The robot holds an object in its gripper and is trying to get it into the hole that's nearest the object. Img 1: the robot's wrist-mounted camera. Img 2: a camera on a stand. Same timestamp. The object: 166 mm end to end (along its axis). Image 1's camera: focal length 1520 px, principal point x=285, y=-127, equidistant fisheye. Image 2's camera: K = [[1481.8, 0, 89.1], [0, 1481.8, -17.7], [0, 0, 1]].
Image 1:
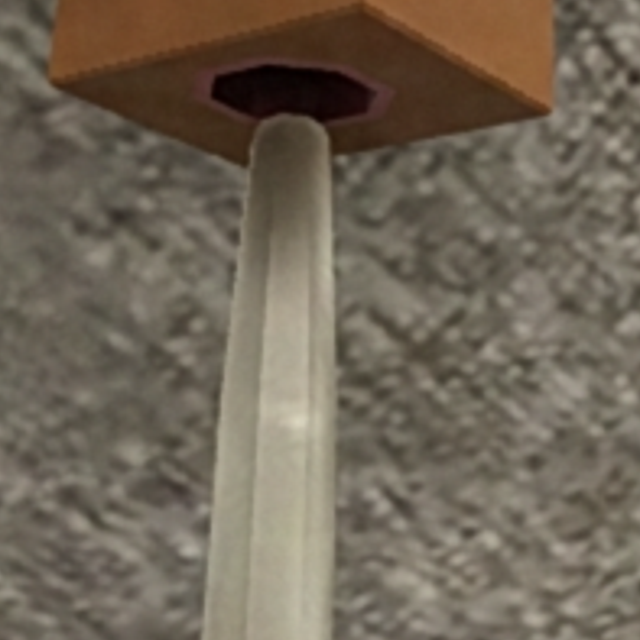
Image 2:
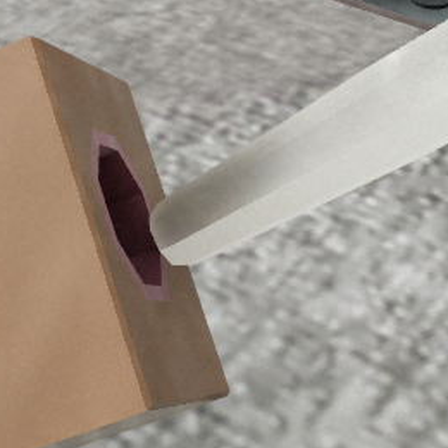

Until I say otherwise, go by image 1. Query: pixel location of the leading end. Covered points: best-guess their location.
x=290, y=129
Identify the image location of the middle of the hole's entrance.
x=292, y=95
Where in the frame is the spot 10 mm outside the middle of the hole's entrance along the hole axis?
x=285, y=199
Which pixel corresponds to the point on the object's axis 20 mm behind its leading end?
x=281, y=326
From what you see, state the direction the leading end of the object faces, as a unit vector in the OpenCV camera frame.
[0.04, -0.78, 0.62]
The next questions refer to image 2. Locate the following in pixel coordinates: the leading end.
x=165, y=240
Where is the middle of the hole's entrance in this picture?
x=130, y=215
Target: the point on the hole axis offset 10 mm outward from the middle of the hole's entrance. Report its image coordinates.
x=220, y=181
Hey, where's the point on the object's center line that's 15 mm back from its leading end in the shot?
x=288, y=171
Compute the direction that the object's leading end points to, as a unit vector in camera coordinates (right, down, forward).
[-0.80, 0.51, 0.30]
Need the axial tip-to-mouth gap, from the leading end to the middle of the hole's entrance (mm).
1.7
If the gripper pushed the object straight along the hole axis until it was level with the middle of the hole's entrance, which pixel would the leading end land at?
x=150, y=245
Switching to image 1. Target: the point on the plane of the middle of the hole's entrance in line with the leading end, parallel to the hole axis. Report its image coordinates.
x=291, y=112
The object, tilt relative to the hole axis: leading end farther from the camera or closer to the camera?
farther
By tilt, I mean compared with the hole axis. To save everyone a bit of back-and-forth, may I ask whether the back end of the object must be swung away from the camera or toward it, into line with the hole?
Away
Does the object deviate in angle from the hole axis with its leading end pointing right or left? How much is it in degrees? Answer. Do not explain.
1 degree left
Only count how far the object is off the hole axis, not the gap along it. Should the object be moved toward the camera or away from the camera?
toward the camera
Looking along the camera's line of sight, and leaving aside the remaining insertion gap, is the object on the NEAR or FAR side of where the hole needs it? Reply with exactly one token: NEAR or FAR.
FAR
